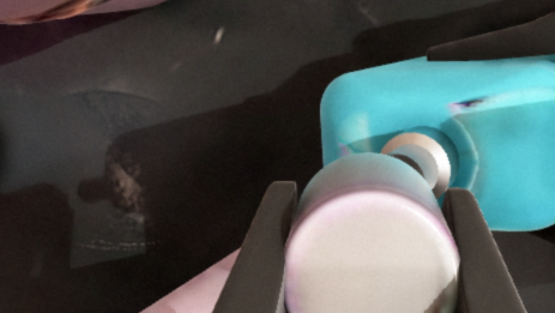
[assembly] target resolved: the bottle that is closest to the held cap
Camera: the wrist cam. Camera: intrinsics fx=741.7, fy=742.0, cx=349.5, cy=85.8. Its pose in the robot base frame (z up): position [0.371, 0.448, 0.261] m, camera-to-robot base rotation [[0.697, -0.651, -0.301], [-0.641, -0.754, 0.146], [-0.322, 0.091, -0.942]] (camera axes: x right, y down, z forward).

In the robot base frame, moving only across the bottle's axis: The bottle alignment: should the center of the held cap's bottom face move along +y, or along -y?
+y
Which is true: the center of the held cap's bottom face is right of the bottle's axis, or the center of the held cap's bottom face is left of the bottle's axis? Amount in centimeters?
right, 0.08 cm
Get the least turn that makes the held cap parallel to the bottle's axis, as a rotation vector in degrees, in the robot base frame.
[-12, -14, 0]
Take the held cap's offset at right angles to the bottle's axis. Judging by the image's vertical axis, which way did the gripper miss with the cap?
Down
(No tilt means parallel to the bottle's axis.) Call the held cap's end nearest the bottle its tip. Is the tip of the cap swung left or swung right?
It's swung left.
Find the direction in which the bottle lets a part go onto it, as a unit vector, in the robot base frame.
[0.00, 0.00, -1.00]
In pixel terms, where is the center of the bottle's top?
[397, 182]
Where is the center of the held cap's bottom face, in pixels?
[367, 224]
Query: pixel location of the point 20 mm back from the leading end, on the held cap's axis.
[370, 269]
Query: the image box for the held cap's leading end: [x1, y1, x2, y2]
[295, 152, 440, 294]
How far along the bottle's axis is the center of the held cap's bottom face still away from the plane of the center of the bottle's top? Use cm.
1.93 cm
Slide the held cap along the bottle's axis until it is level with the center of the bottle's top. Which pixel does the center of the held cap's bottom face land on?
[401, 194]
